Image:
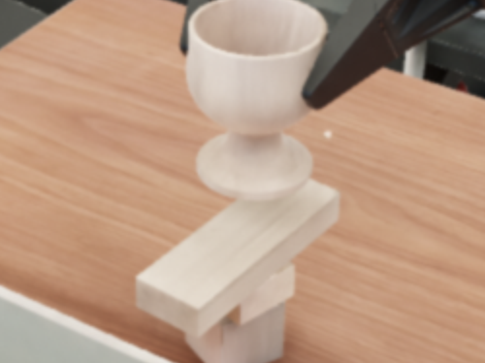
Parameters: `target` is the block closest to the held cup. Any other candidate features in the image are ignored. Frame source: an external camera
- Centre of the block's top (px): (241, 232)
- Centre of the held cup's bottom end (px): (254, 169)
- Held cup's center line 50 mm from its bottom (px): (257, 44)
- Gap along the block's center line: 32 mm
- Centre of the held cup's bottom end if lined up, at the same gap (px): (242, 161)

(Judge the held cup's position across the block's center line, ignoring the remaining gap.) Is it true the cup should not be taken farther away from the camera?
No

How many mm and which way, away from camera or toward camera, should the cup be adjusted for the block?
4 mm away from the camera.

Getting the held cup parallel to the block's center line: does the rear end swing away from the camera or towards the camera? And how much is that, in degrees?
Towards, 1°
